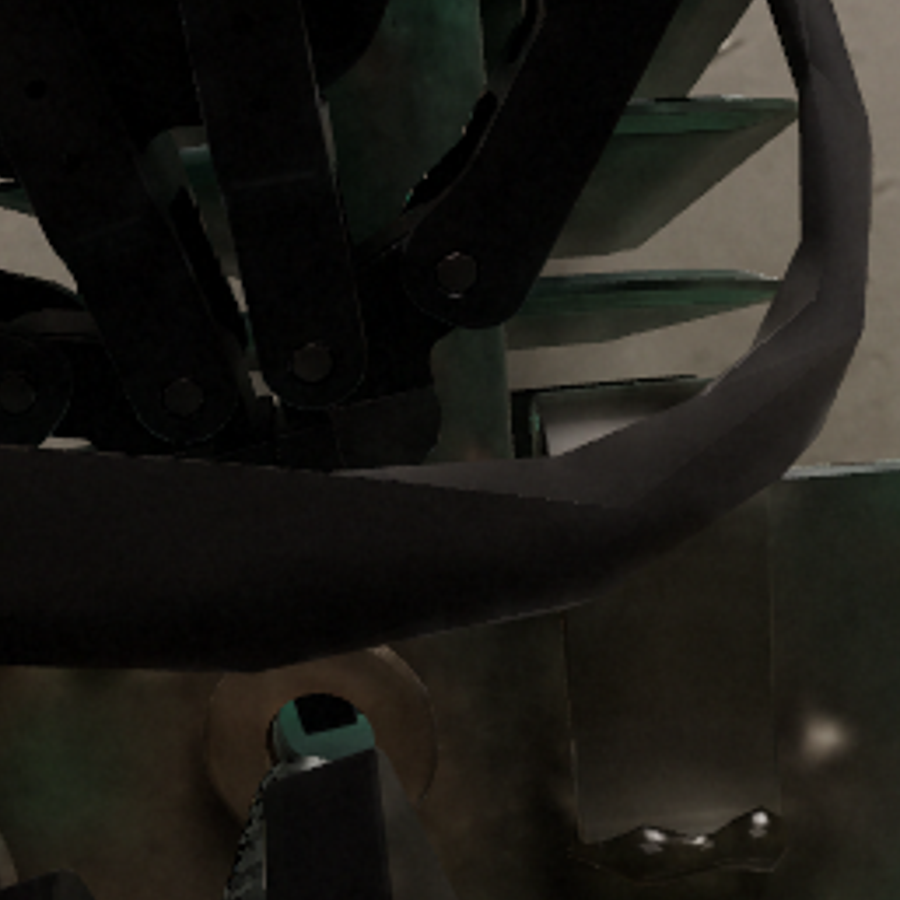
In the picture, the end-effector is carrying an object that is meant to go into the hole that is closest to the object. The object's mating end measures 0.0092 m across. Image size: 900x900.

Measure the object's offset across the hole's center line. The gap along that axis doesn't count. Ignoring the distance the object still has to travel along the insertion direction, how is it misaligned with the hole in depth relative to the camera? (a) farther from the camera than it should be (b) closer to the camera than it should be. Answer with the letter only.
b
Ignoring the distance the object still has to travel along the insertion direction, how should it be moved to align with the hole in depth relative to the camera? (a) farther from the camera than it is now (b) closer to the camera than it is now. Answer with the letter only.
a
